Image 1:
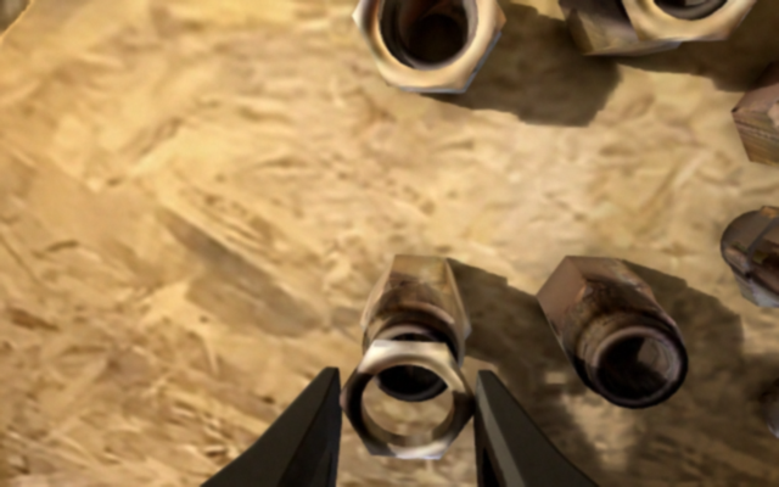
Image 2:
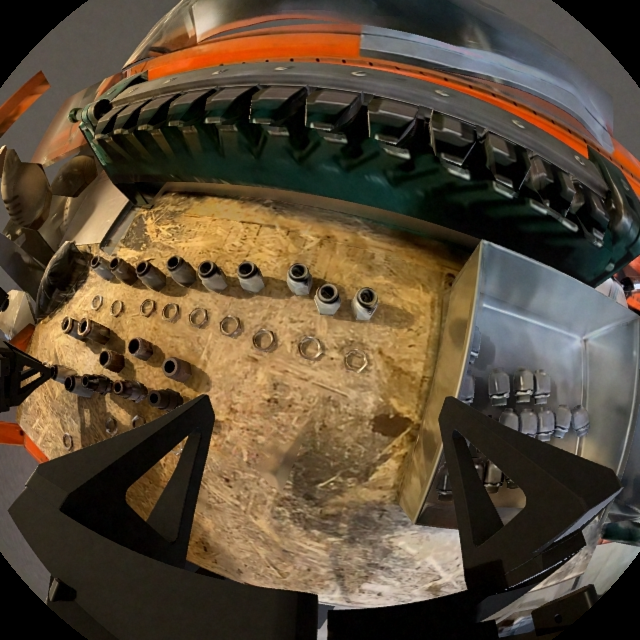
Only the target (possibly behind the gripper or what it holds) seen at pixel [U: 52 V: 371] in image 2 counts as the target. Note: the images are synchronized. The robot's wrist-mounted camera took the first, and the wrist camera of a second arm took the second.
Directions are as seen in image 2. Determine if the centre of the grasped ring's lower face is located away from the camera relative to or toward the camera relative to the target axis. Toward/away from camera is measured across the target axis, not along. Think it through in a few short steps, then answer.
Image 2: leading end at (45, 371), target at (52, 371)
Image 1: leading end at (407, 396), target at (412, 362)
Let g be the gap along the axis, d the offset away from image 2's camera, and s the offset downward in image 2
s ≈ 1.7 mm
In image 2 it looks 10.2 mm out along the axis: 0.84 g + 0.54 d = 10.2
In image 1 it looks -0.3 mm across the axis (right is positive): -0.96 d + 0.27 s = -0.3
Solving: g = 11.6 mm, d = 0.8 mm
Final answer: Away
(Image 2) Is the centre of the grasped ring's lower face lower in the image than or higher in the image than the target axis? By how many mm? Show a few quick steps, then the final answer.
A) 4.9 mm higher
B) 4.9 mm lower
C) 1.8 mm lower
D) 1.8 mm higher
Leading end at (45, 371), target at (52, 371)
Gap along the axis ≈ 11.6 mm
Pushed straight on, it lands at (51, 372)
Its miss has a component of 1.2 px down in the image
Scale that way ≈ 0.67 px/mm
Offset = 1.2 / 0.67 = 1.8 mm
Final answer: C
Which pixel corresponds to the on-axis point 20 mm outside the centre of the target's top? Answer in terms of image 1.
(407, 410)
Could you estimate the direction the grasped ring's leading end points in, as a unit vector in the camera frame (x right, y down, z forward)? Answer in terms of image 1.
[0.05, -0.26, 0.97]
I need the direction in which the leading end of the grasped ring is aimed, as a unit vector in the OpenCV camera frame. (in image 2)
[-0.01, 0.33, 0.95]
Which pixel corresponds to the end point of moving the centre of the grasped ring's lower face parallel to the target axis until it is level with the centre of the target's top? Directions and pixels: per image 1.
(410, 369)
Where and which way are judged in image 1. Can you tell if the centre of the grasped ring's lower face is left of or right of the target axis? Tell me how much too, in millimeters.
0.3 mm left
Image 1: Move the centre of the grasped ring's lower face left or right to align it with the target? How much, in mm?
0.3 mm right
